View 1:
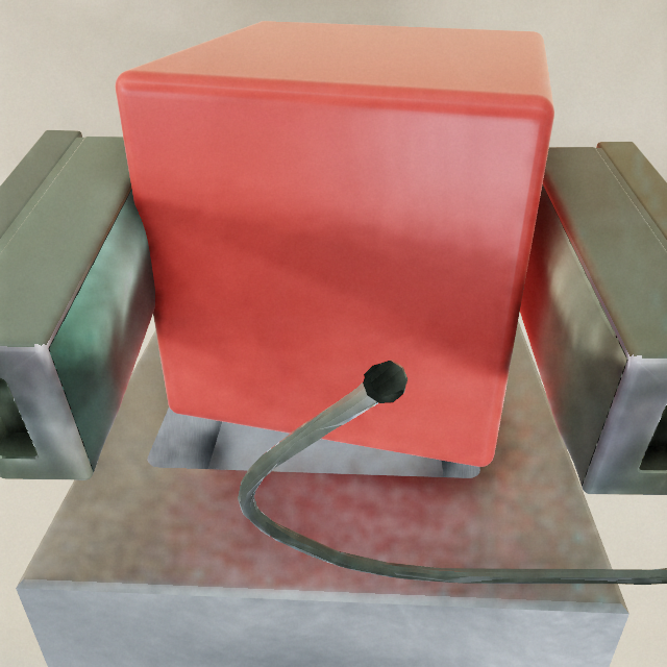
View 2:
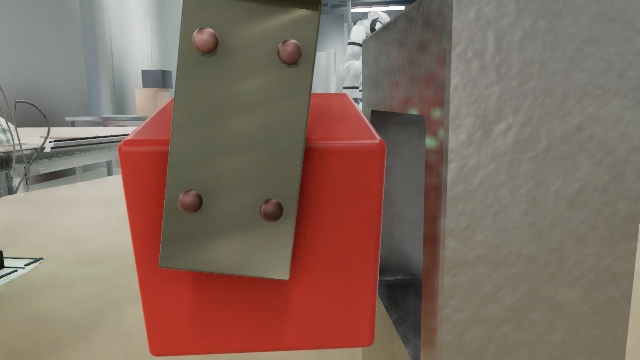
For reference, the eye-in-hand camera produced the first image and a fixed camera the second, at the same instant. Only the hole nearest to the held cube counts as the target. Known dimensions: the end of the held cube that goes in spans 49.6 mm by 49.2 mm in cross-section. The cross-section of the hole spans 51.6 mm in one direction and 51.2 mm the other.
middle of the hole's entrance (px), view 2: (390, 218)
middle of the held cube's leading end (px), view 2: (361, 205)
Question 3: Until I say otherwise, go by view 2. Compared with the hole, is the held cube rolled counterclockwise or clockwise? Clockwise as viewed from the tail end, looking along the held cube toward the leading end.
clockwise
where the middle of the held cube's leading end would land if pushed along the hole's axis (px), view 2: (384, 205)
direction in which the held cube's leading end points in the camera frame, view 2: [1.00, -0.02, 0.08]
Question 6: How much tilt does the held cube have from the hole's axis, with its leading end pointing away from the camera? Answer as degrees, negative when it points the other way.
0
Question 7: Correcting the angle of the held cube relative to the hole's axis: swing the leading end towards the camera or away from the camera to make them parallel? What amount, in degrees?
0 deg
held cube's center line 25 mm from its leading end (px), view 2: (263, 208)
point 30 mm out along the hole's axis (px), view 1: (319, 221)
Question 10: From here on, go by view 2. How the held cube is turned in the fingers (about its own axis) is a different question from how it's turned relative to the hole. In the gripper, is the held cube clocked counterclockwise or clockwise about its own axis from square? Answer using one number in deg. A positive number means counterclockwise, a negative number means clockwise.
-13
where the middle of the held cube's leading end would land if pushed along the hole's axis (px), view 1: (355, 380)
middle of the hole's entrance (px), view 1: (321, 373)
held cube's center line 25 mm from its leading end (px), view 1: (359, 220)
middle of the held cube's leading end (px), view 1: (356, 353)
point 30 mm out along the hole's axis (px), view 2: (267, 222)
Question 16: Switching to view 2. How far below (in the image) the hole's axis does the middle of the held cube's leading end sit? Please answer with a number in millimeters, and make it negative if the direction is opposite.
-3.4
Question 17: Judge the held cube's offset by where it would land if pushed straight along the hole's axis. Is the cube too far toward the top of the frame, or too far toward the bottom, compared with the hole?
Too far toward the top
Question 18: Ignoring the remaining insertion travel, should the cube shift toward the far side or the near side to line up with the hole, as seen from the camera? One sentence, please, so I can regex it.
It should shift toward the near side.
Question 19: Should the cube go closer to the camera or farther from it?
Closer
